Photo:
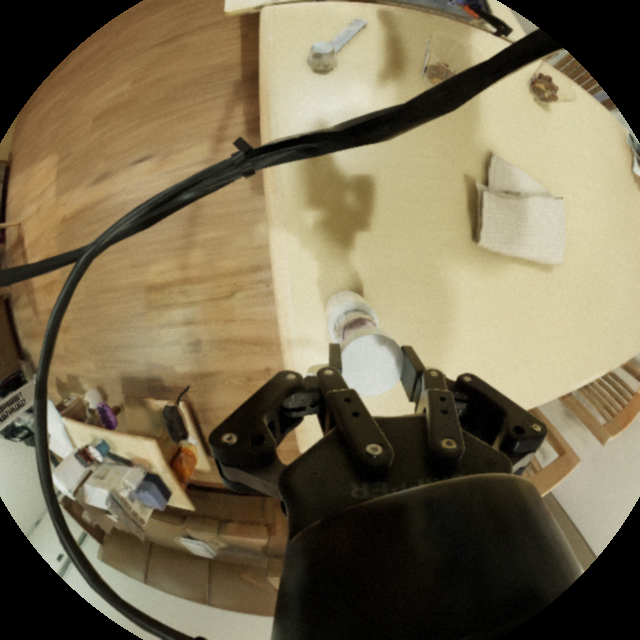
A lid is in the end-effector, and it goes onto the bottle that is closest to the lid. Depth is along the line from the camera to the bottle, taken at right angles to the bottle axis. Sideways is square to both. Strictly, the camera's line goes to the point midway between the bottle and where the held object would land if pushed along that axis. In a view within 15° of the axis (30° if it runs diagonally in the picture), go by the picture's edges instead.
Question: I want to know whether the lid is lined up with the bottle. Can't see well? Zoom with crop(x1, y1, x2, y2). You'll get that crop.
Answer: crop(320, 290, 430, 400)
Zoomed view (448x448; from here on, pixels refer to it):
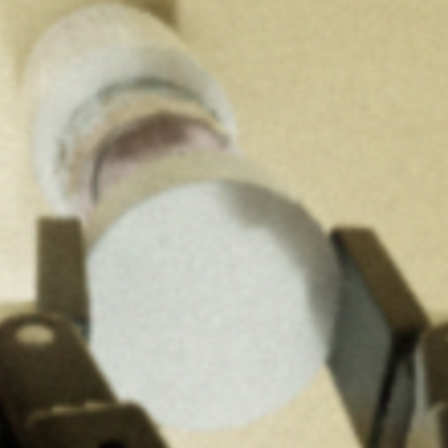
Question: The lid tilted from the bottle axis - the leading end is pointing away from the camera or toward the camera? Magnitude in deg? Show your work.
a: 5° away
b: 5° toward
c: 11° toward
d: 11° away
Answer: Leading end at [198, 274]
10 mm back along its center line: [206, 296]
If it were straight, that would be at [210, 299]
The difference has a component of 4.5 px toward the camera
At about 5.3 px/mm, that's 4.5 / 5.3 = 0.8 mm
Its rear end leans asin(0.8 / 10) = 5° that way, so its leading end points away from the camera
Answer: a
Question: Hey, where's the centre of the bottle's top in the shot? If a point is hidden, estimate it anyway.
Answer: [163, 199]
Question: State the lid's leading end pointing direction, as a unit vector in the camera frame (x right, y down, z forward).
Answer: [0.06, -0.22, 0.97]
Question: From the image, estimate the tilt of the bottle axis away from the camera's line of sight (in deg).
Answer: 23
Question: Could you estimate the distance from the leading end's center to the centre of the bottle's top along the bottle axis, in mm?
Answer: 37.1
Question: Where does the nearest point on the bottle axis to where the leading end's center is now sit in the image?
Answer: [198, 273]
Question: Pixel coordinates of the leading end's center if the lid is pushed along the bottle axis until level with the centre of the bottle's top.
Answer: [164, 200]
